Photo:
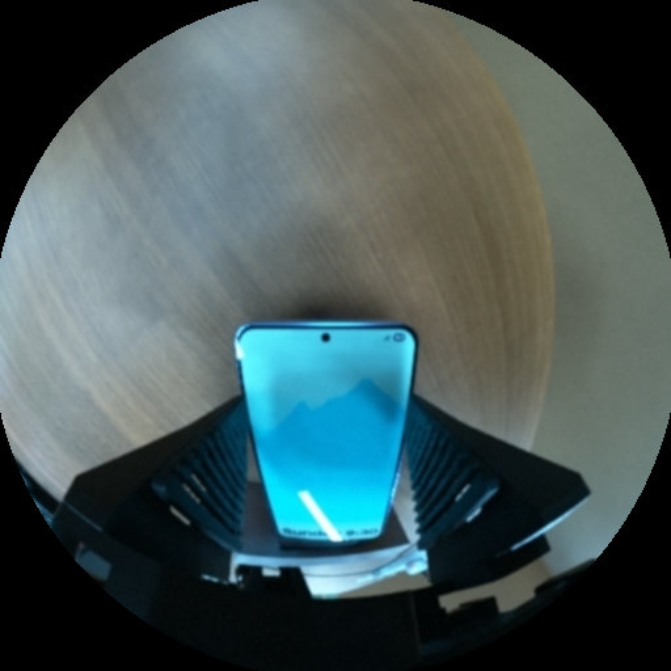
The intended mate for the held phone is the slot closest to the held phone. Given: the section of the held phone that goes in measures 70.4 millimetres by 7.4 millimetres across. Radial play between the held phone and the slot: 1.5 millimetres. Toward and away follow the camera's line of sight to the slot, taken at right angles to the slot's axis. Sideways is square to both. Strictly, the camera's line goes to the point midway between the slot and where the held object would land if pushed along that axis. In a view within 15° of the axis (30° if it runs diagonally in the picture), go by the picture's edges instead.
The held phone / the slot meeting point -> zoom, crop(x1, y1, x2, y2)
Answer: crop(190, 270, 580, 660)
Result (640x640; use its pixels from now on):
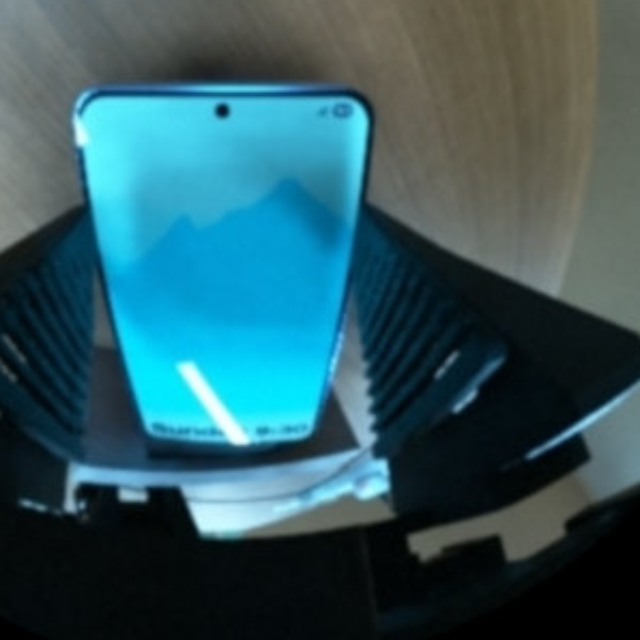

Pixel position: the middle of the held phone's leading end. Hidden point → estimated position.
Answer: (228, 436)

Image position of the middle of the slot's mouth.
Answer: (225, 449)

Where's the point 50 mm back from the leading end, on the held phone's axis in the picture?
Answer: (227, 371)

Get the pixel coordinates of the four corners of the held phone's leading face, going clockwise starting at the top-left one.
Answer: (155, 425), (302, 426), (304, 440), (153, 439)

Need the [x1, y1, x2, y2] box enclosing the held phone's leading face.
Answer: [153, 425, 304, 440]

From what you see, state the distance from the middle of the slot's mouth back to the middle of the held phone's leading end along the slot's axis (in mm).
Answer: 13.7 mm

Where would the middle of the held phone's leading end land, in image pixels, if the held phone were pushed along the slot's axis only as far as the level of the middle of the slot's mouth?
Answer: (215, 447)

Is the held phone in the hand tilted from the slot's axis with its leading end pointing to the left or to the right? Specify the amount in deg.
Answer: Right, 21°

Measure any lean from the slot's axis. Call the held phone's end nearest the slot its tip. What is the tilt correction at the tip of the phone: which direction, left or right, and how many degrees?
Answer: Left, 21°

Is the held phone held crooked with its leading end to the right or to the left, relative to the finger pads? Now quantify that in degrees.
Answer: Left, 1°

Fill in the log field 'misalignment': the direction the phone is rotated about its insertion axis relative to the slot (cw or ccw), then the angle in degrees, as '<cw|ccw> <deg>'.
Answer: cw 15

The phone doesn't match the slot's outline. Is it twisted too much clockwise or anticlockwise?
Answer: clockwise
